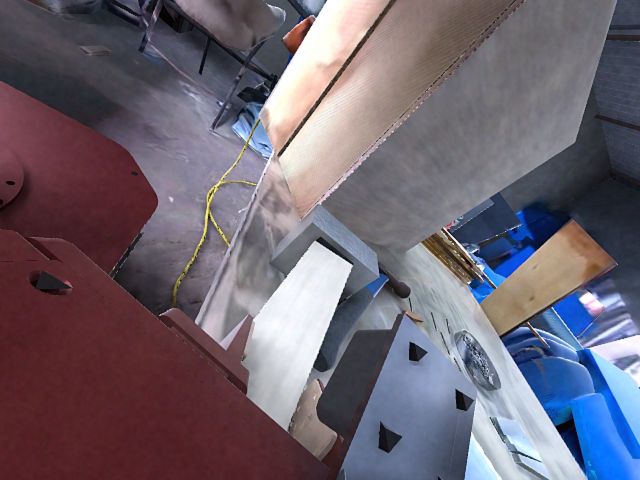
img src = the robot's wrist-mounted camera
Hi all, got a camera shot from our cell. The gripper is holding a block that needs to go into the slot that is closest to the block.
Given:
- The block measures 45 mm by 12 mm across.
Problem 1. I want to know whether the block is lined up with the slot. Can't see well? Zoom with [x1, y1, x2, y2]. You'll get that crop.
[180, 180, 450, 450]
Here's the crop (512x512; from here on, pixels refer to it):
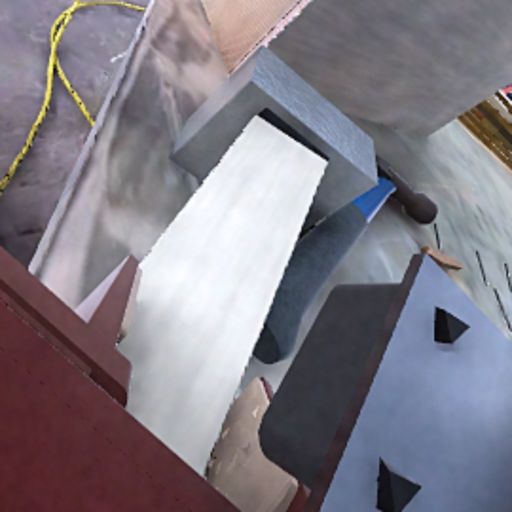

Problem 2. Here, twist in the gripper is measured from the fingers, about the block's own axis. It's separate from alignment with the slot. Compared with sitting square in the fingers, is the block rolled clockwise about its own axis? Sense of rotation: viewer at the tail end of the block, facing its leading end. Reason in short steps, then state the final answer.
Across its leading end, its midline runs from [251, 121] to [322, 168]
Square in the fingers, that would run from [257, 114] to [315, 174]
So it's rolled about 16° counterclockwise
So: No

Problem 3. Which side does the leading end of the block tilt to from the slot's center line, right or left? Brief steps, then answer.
Leading end at [286, 145]
50 mm back along its center line: [252, 205]
If it were straight, that would be at [276, 217]
The difference has a component of 25.6 px left
At about 2.31 px/mm, that's 25.6 / 2.31 = 11.1 mm
Its tail end leans asin(11.1 / 50) = 13° that way, so its leading end points right
So: Right

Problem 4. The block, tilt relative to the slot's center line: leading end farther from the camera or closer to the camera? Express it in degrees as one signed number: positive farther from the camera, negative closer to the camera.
4

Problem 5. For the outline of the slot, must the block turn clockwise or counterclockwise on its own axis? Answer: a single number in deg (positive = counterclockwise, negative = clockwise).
-15

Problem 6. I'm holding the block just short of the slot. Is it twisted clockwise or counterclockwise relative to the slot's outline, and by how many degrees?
Counterclockwise, 15 degrees.

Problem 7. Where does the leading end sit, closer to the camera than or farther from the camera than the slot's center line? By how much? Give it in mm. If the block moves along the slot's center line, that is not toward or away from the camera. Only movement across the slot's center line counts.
Closer, 4.4 mm

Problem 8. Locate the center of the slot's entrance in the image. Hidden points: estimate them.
[289, 141]

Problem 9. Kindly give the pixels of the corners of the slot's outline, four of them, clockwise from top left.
[248, 122], [266, 106], [330, 158], [311, 172]

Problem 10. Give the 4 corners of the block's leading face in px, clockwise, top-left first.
[256, 114], [328, 161], [316, 175], [246, 129]

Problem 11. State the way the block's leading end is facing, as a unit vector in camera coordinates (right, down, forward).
[0.34, -0.46, 0.82]

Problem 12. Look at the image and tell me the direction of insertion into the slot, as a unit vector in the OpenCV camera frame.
[0.13, -0.56, 0.82]

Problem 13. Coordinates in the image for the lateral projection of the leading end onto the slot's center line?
[288, 151]

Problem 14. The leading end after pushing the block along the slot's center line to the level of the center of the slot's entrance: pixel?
[288, 134]
